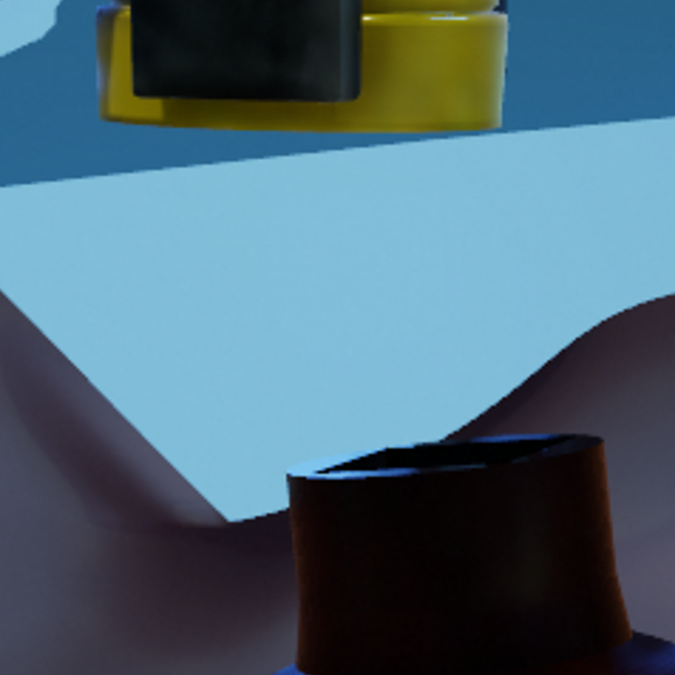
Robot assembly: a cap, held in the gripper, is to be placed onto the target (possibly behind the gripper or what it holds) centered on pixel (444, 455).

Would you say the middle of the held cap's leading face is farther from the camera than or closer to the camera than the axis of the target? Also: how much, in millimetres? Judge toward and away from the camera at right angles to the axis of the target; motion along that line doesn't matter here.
Unclear from this view: somewhere between 1.0 mm closer and 11.0 mm farther. A closer look or another angle would help.
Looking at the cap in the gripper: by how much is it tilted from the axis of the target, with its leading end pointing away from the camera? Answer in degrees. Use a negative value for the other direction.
2
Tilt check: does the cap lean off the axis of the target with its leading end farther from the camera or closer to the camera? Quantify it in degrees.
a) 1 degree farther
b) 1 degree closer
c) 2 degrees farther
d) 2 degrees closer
c
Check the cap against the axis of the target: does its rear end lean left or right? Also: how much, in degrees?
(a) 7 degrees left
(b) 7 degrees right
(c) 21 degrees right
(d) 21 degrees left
b
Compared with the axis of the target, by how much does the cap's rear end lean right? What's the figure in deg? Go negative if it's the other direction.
7
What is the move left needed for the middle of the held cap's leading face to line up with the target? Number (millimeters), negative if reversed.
-11.0
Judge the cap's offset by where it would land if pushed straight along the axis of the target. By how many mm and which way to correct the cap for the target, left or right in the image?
11.0 mm right
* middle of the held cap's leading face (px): (299, 121)
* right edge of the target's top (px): (605, 439)
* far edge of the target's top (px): (441, 440)
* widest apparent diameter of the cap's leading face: 403 px
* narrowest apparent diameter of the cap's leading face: 19 px
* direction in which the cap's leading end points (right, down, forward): [-0.02, 0.99, 0.11]
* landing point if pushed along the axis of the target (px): (334, 462)
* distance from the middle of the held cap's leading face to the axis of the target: 11.8 mm
